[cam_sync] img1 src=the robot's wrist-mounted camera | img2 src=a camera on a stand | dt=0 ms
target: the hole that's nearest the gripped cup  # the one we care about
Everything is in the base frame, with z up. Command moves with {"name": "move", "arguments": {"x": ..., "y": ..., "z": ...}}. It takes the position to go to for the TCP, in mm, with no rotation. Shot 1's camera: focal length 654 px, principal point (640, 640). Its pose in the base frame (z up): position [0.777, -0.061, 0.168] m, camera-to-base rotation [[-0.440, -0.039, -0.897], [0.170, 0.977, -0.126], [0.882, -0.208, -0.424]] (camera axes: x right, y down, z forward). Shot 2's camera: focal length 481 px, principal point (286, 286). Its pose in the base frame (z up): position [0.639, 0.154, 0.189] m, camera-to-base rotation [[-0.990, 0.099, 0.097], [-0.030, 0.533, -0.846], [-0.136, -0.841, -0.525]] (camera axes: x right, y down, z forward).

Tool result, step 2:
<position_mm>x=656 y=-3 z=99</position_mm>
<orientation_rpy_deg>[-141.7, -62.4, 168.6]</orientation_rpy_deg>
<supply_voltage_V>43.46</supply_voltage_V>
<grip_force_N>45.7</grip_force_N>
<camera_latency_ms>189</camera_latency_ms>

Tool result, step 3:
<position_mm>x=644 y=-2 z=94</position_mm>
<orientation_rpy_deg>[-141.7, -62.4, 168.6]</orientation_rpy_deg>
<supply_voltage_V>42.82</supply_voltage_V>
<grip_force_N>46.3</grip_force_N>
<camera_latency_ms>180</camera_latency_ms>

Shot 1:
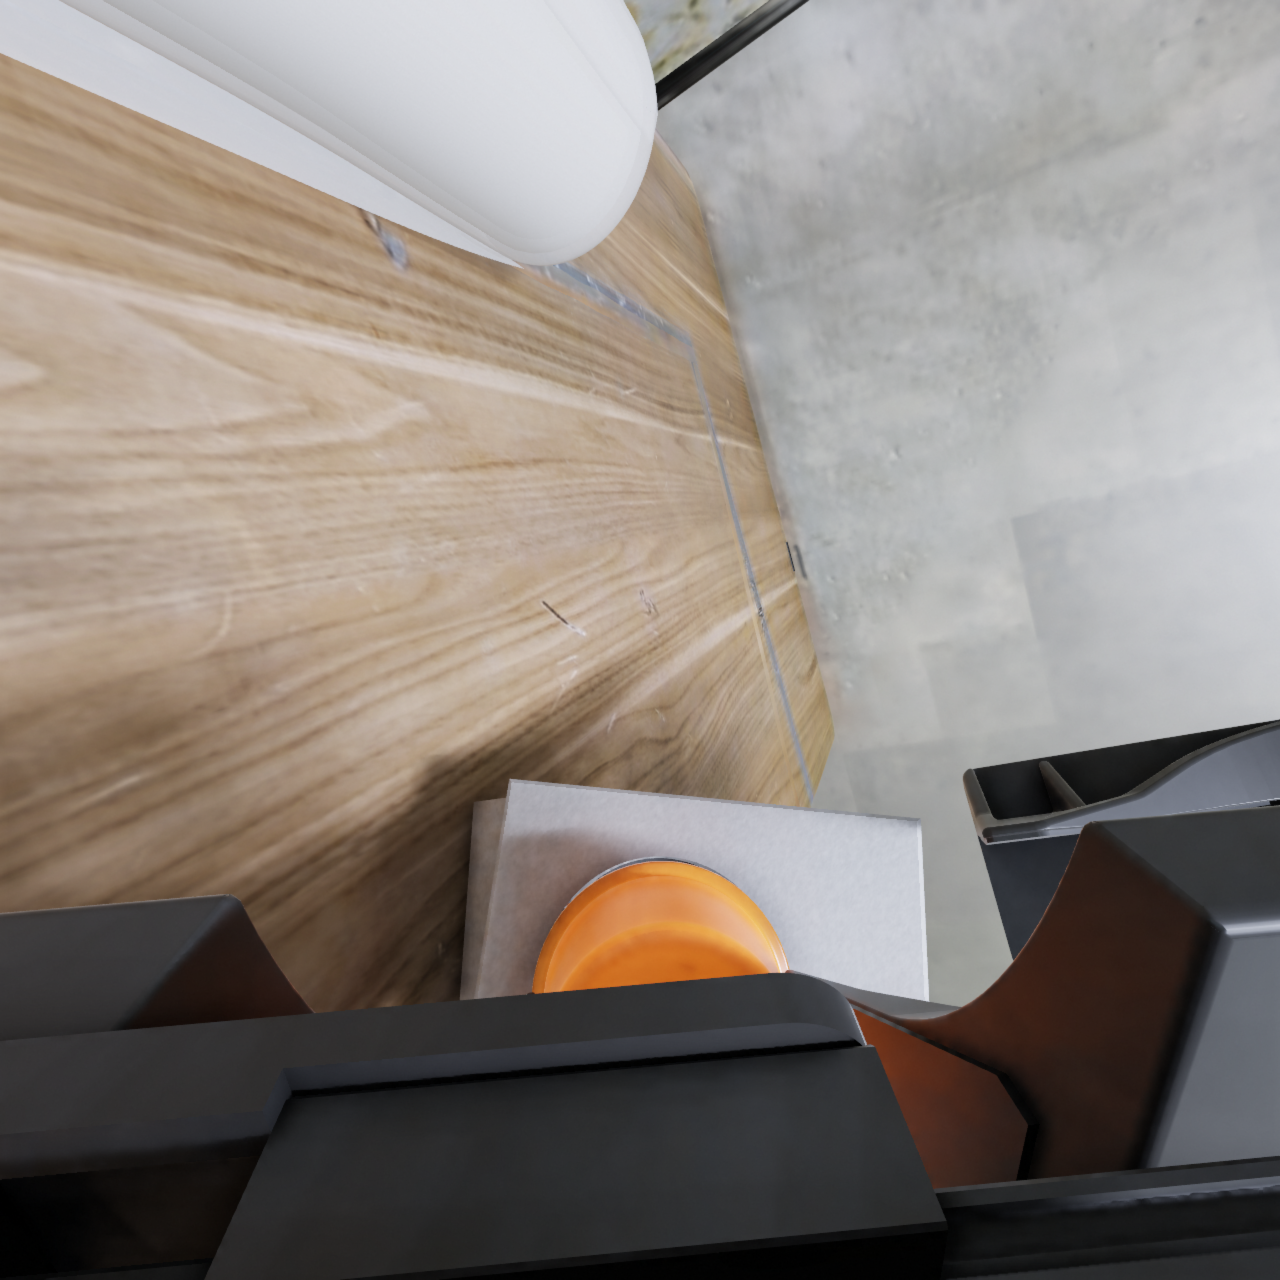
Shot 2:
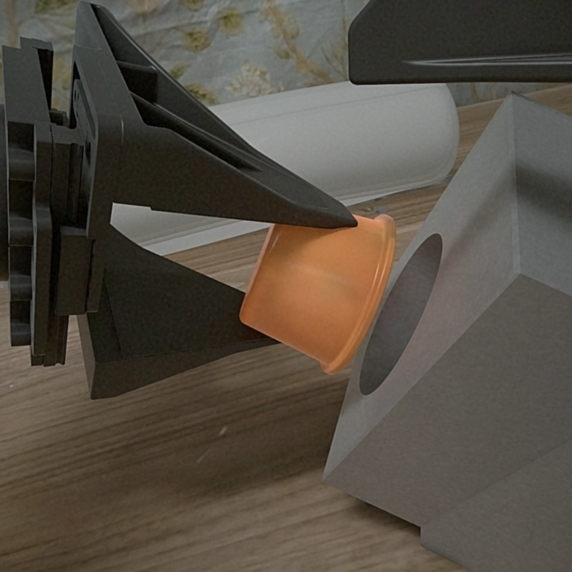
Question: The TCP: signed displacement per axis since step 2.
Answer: x=-12 y=1 z=-5
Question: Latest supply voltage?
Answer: 42.82 V
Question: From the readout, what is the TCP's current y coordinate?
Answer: -2 mm
